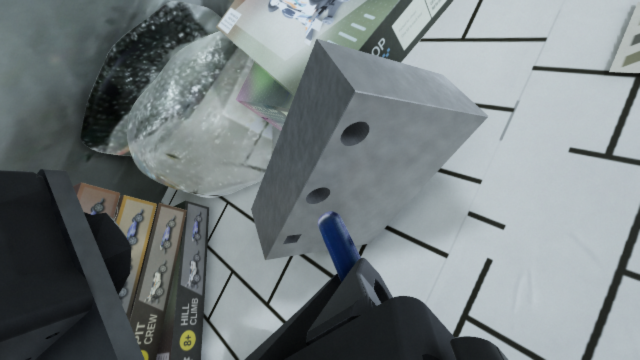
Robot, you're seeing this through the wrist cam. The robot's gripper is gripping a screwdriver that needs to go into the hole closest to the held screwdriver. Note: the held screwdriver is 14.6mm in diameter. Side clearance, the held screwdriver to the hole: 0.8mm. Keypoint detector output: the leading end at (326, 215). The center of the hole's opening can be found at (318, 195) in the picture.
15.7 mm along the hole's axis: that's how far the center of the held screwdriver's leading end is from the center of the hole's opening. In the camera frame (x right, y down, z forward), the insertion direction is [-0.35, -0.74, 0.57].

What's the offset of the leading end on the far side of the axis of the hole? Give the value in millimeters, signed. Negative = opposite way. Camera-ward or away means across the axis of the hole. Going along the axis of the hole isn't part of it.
-2.1

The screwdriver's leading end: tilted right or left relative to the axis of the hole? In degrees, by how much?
0.0 degrees

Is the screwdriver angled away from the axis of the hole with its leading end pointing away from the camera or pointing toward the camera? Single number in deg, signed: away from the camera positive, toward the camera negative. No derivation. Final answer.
+1.1
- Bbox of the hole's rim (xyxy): [305, 187, 330, 204]
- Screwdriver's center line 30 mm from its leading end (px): (347, 261)
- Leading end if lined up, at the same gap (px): (327, 216)
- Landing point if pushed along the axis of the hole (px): (317, 194)
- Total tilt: 1.1 degrees
